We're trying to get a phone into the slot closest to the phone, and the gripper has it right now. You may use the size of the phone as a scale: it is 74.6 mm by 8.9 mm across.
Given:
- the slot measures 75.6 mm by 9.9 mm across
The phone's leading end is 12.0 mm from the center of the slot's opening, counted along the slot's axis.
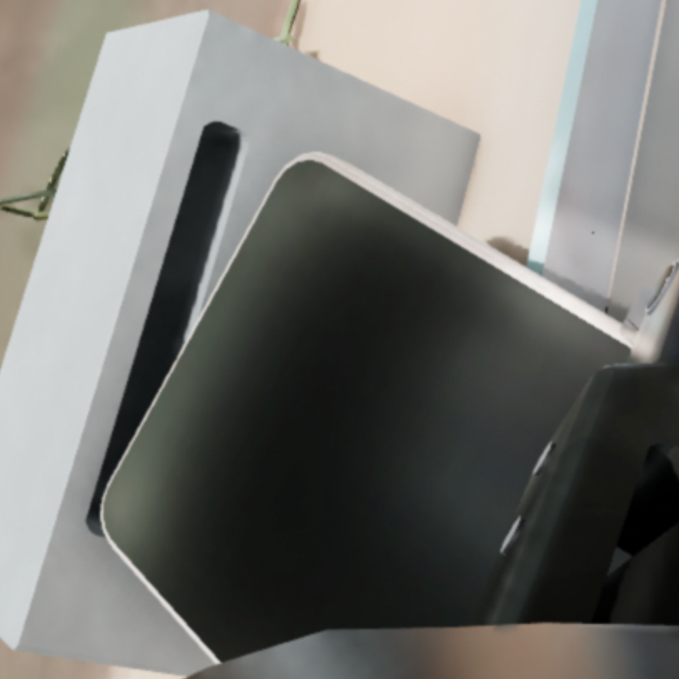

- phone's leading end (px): (202, 334)
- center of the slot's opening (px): (169, 326)
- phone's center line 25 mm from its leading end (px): (296, 412)
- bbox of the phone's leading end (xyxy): [91, 152, 313, 506]
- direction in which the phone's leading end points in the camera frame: [-0.60, -0.40, 0.69]
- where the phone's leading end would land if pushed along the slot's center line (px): (170, 327)
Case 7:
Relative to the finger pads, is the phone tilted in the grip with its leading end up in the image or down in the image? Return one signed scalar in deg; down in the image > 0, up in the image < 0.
-0.4
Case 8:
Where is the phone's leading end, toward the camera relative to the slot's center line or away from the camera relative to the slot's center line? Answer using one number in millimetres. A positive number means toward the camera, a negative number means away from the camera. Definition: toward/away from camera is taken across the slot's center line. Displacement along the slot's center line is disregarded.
-0.1
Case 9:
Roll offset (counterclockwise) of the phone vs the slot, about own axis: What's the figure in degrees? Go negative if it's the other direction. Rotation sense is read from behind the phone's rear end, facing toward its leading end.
-1.6
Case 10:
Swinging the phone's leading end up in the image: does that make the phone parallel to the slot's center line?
no
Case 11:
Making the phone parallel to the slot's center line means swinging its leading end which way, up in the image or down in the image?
down
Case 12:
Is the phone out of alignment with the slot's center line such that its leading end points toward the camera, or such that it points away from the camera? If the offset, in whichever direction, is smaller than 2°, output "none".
toward
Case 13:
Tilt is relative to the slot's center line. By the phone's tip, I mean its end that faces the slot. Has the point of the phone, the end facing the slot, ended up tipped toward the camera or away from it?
Toward the camera
